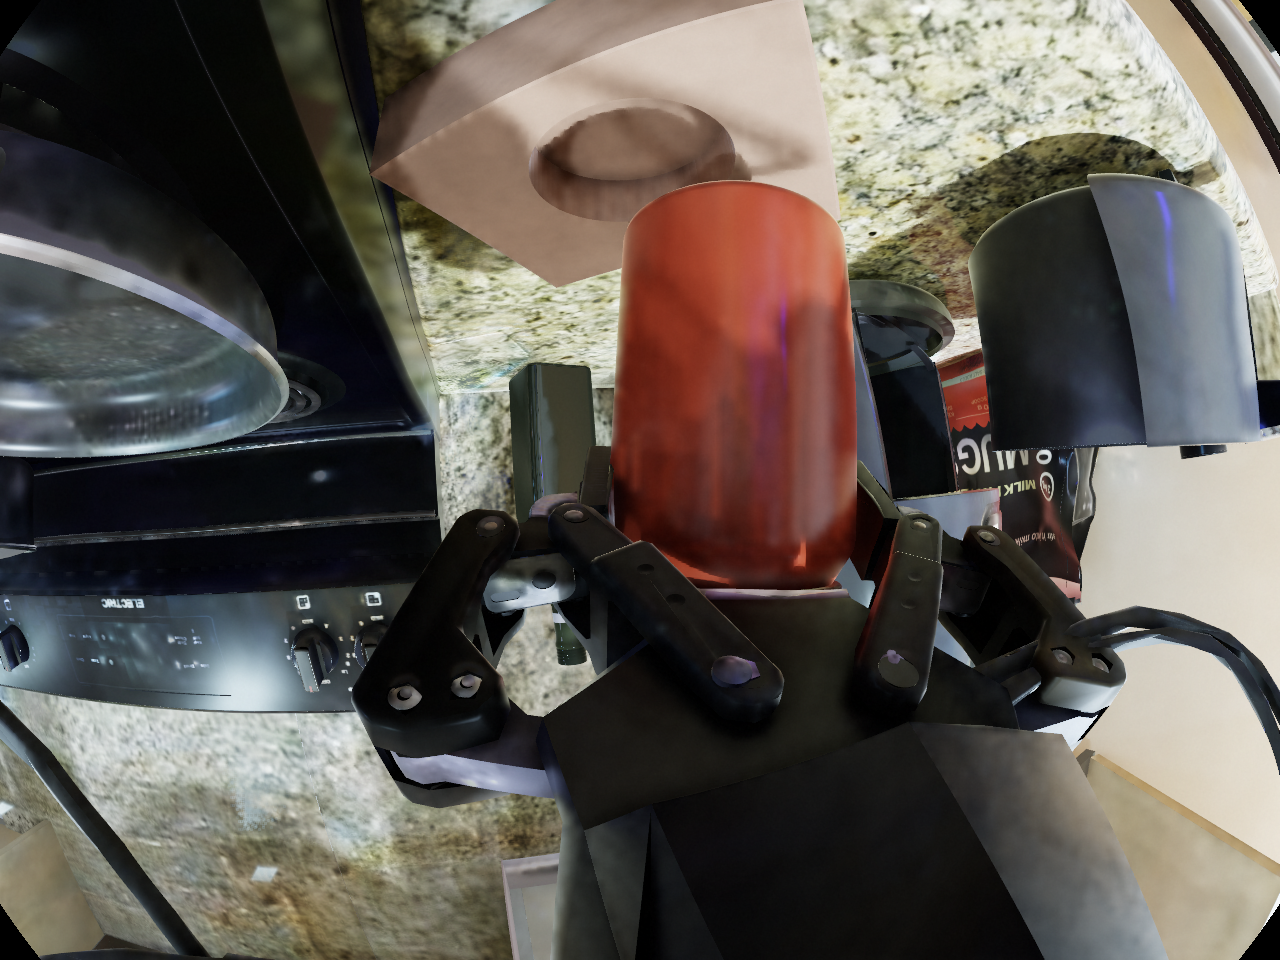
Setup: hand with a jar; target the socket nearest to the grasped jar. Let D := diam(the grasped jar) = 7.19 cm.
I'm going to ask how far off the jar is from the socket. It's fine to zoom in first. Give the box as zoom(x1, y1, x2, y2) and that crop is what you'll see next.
zoom(340, 0, 1040, 700)
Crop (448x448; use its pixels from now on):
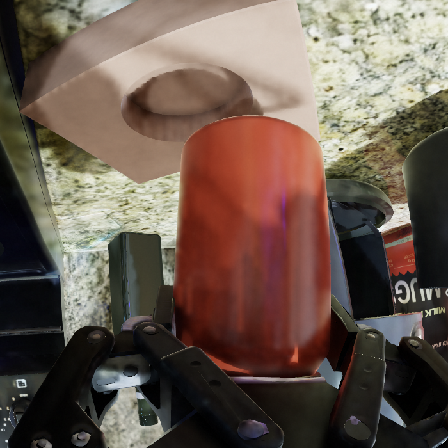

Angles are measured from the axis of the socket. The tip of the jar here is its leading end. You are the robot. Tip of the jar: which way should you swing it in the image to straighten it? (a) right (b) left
b

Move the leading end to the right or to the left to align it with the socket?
Left

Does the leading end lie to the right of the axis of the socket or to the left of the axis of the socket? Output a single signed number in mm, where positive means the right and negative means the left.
30.8
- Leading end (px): [252, 152]
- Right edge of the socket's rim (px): [253, 99]
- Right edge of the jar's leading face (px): [317, 155]
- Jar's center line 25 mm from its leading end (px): [252, 195]
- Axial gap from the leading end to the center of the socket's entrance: 36.7 mm
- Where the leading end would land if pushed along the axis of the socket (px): [241, 98]
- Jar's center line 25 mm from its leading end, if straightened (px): [259, 196]
